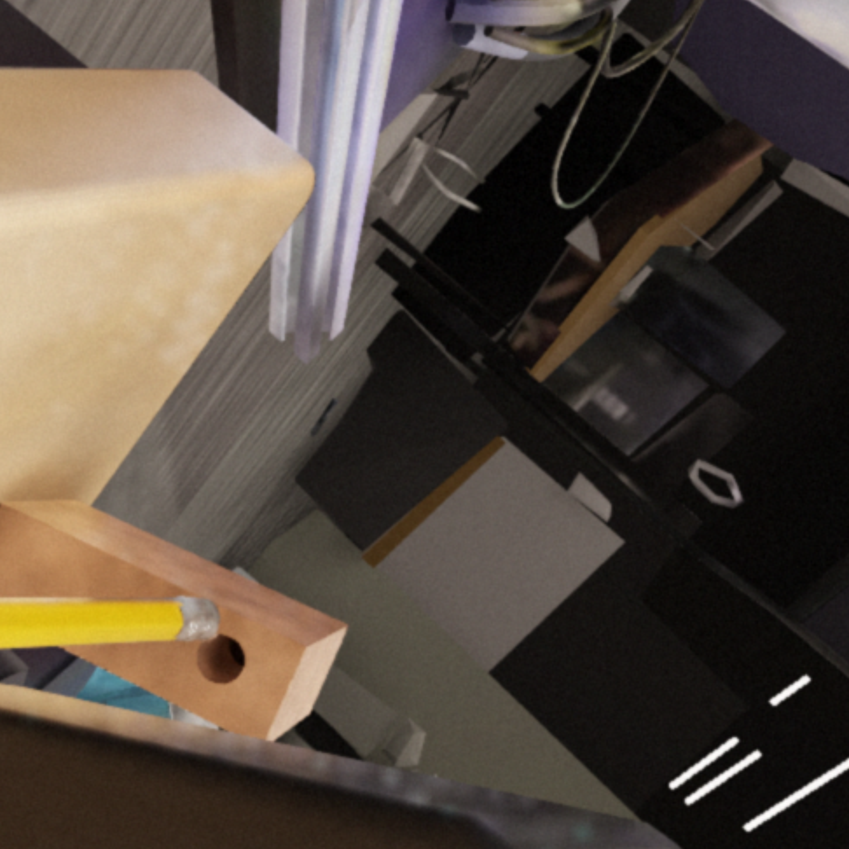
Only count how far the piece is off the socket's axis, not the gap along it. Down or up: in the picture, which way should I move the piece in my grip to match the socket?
down

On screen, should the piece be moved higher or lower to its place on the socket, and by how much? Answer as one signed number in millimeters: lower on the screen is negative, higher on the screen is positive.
-8.5 mm

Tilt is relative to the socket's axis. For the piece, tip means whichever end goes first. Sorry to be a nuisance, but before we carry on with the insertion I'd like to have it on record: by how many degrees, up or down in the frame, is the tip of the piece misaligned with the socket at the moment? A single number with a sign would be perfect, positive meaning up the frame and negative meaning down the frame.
-3.5°

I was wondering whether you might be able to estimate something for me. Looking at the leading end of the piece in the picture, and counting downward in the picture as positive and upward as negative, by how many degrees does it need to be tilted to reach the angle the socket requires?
-3.5°

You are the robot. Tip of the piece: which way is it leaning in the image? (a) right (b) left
a

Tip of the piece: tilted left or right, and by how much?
Right by 11.4°

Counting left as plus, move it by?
-0.9 mm
